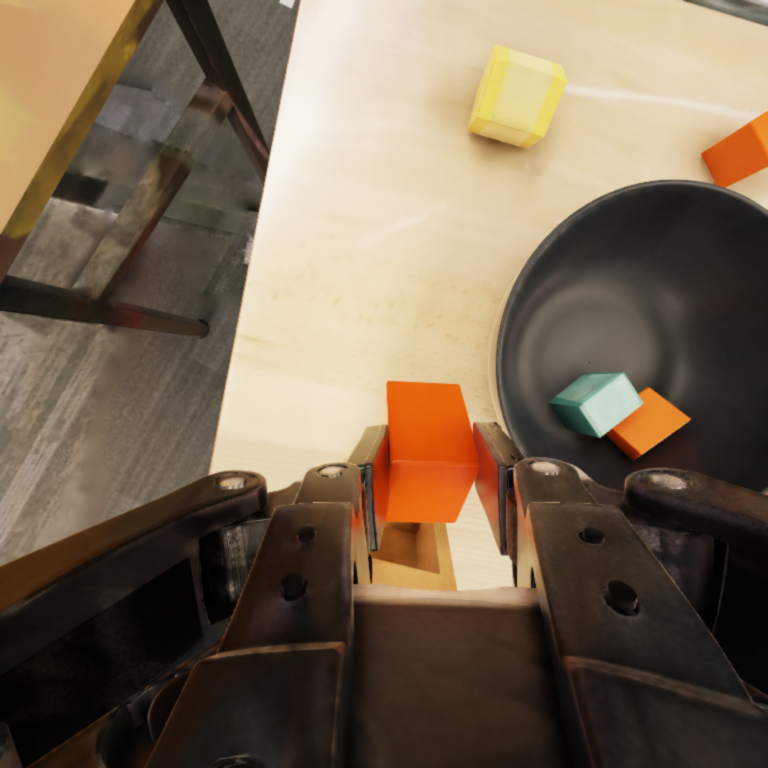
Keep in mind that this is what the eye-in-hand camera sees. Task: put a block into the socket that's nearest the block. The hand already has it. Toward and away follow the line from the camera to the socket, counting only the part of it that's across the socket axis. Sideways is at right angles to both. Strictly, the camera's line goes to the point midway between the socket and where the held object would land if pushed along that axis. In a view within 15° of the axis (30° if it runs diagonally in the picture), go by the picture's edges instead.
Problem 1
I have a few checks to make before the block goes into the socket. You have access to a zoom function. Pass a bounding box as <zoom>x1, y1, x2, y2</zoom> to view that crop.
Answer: <zoom>270, 330, 550, 610</zoom>
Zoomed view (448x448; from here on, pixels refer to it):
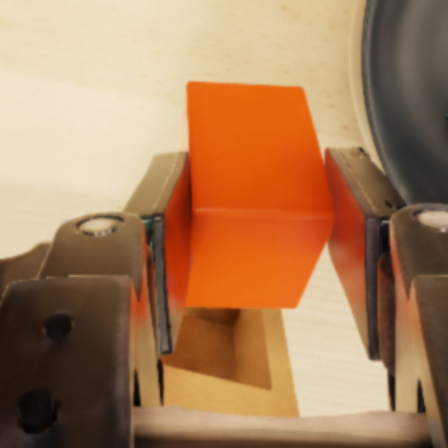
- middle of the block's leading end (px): (230, 238)
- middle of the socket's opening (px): (212, 314)
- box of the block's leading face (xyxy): [174, 178, 297, 310]
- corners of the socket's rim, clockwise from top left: (164, 252), (257, 276), (272, 391), (155, 363)
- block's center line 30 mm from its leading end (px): (250, 159)
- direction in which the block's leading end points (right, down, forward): [-0.08, 0.74, 0.67]
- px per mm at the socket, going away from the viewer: 2.7
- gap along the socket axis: 26.0 mm
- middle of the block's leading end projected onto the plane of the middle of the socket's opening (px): (198, 313)

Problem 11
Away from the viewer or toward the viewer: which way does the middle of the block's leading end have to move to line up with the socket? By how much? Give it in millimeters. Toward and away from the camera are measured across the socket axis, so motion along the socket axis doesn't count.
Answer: away, 2.0 mm

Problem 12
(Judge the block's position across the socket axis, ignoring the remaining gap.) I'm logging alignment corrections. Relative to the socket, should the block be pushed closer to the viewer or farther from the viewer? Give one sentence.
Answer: It should be pushed farther from the viewer.

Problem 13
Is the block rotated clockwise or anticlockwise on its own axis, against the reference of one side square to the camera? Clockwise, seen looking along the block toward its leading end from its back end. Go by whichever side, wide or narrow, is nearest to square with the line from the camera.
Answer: anticlockwise

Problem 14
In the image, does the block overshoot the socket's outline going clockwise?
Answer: No.

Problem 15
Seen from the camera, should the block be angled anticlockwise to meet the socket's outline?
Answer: No

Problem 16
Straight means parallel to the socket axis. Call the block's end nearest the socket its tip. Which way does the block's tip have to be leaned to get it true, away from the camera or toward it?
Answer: Toward

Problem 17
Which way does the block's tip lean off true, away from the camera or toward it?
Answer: Away

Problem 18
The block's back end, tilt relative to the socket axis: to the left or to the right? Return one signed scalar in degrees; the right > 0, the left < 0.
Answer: -5

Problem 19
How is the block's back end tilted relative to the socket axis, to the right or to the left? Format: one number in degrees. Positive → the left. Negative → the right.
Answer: +5

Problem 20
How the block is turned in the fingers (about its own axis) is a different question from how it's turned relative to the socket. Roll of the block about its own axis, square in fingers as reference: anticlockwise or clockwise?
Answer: anticlockwise
